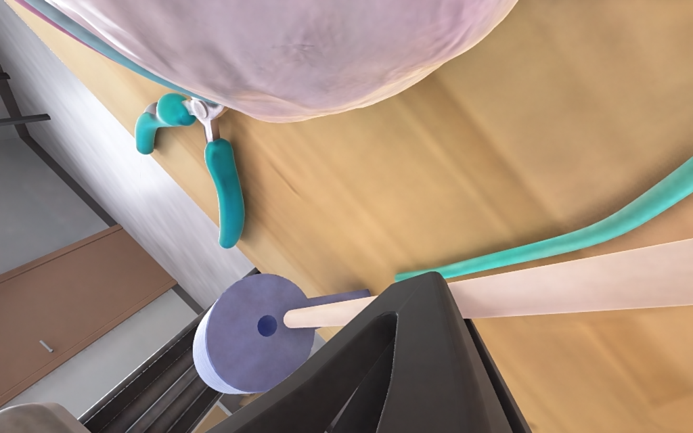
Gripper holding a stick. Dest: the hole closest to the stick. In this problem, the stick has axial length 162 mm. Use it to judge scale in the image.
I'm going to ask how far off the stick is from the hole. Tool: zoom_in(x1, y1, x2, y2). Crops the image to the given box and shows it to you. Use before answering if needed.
zoom_in(230, 280, 330, 380)
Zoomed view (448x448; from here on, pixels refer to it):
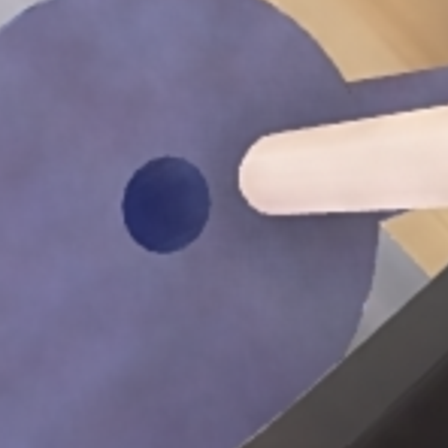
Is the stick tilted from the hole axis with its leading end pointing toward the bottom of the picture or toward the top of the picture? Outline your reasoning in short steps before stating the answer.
Leading end at (261, 175)
30 mm back along its center line: (412, 156)
If it were straight, that would be at (400, 100)
The difference has a component of 54.4 px toward the bottom of the picture
At about 12.01 px/mm, that's 54.4 / 12.01 = 4.5 mm
Its rear end leans asin(4.5 / 30) = 9° that way, so its leading end points toward the top of the picture
Answer: Up
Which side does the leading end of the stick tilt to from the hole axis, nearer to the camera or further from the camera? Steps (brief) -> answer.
Leading end at (261, 175)
30 mm back along its center line: (412, 156)
If it were straight, that would be at (400, 100)
The difference has a component of 10.8 px nearer to the camera
At about 10.14 px/mm, that's 10.8 / 10.14 = 1.1 mm
Its rear end leans asin(1.1 / 30) = 2° that way, so its leading end points further from the camera
Answer: Further
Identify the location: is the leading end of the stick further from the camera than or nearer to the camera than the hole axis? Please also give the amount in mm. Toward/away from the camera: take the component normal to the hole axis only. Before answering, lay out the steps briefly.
Leading end at (261, 175), hole at (167, 203)
Gap along the axis ≈ 9.8 mm
Pushed straight in, it lands at (226, 194)
Its miss has a component of 58.5 px further from the camera
Scale that way ≈ 9.3 px/mm
Offset = 58.5 / 9.3 = 6.3 mm
Answer: Further, 6.3 mm
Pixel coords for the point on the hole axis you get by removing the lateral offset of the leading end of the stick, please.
(200, 184)
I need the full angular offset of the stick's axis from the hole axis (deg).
9°
